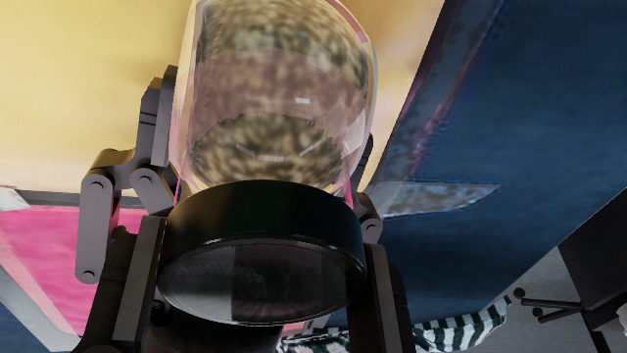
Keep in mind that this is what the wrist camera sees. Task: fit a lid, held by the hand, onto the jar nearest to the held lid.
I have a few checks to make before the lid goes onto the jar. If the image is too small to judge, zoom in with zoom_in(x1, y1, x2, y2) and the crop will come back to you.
zoom_in(120, 83, 390, 353)
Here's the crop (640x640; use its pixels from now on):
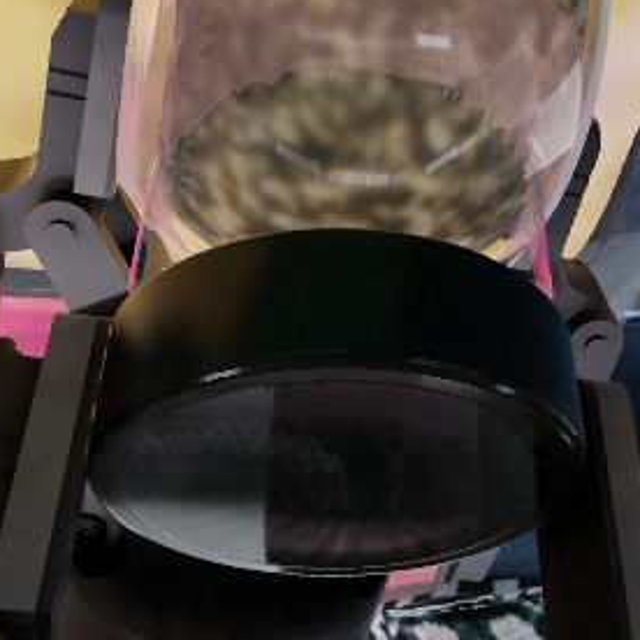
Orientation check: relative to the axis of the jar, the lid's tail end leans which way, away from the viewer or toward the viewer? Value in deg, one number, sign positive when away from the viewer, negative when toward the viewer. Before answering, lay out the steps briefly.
If it were straight, the lid would be seen about 60° from end-on
It's seen about 59° from end-on
Its tail end leans 60 - 59 = 1° toward the viewer, so its leading end points away from the viewer
Answer: -1
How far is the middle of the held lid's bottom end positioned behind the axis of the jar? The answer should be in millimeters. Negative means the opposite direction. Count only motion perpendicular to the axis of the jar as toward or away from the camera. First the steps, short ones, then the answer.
Leading end at (344, 368), jar at (346, 251)
Gap along the axis ≈ 18.2 mm
Pushed straight on, it lands at (348, 264)
Its miss has a component of 12.9 px away from the viewer
Scale that way ≈ 3.93 px/mm
Offset = 12.9 / 3.93 = 3.3 mm
Answer: 3.3
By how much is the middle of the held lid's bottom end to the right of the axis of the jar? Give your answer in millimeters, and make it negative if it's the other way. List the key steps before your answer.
Leading end at (344, 368), jar at (346, 251)
Gap along the axis ≈ 18.2 mm
Pushed straight on, it lands at (348, 264)
Its miss has a component of 1.9 px to the right
Scale that way ≈ 6.63 px/mm
Offset = 1.9 / 6.63 = 0.3 mm
Answer: 0.3
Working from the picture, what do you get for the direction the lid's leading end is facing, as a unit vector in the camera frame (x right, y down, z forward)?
[-0.05, -0.78, 0.63]
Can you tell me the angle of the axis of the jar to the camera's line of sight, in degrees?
53
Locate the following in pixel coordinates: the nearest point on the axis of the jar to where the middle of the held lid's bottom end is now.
(342, 356)
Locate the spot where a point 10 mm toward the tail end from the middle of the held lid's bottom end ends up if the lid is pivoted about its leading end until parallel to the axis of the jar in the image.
(341, 432)
